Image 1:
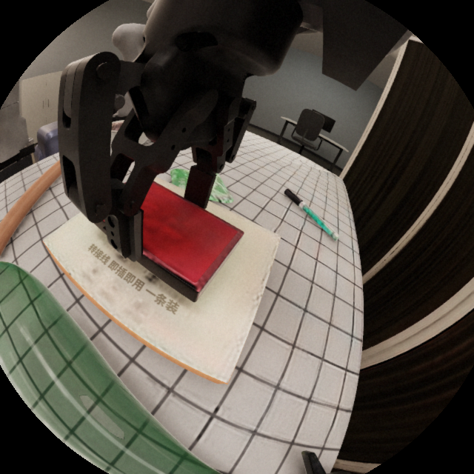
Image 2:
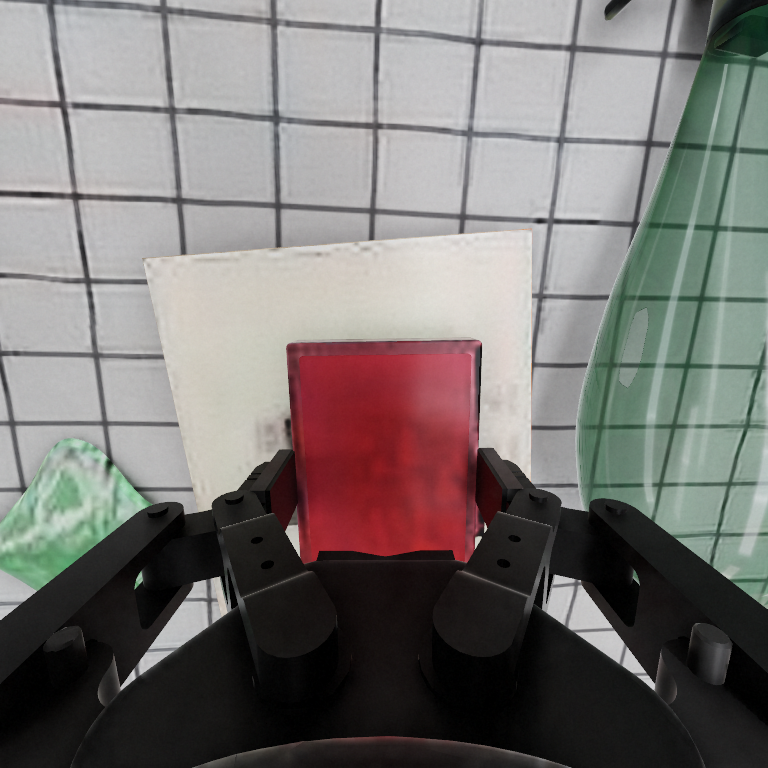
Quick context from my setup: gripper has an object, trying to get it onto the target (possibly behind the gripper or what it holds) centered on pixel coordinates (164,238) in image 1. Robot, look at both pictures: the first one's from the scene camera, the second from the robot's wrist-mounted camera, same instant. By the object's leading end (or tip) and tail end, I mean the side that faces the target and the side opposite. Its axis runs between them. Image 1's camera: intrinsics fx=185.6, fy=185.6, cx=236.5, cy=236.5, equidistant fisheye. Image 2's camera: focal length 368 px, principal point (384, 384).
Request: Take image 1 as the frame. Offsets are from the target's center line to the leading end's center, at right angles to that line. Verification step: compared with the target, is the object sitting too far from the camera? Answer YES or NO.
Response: NO

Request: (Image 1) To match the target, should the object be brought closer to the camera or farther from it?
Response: Farther

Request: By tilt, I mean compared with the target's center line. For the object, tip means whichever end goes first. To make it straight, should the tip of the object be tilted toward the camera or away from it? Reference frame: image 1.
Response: The tip should be tilted 3° away from the camera.

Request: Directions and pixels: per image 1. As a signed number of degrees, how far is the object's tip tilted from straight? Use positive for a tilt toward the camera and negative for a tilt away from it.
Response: +3°

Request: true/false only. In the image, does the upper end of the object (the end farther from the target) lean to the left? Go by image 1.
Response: false

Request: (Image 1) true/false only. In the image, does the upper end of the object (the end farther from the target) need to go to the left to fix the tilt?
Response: true

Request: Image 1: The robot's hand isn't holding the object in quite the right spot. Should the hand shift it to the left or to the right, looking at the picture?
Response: It should shift it to the right.

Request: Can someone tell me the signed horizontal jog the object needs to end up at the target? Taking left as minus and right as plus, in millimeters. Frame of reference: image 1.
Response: +5 mm

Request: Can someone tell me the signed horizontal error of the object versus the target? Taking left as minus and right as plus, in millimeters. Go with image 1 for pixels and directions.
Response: -5 mm

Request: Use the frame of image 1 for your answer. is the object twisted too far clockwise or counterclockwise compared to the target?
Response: clockwise

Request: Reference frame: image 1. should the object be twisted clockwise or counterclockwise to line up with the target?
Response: counterclockwise

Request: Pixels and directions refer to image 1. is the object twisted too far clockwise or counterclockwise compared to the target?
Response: clockwise
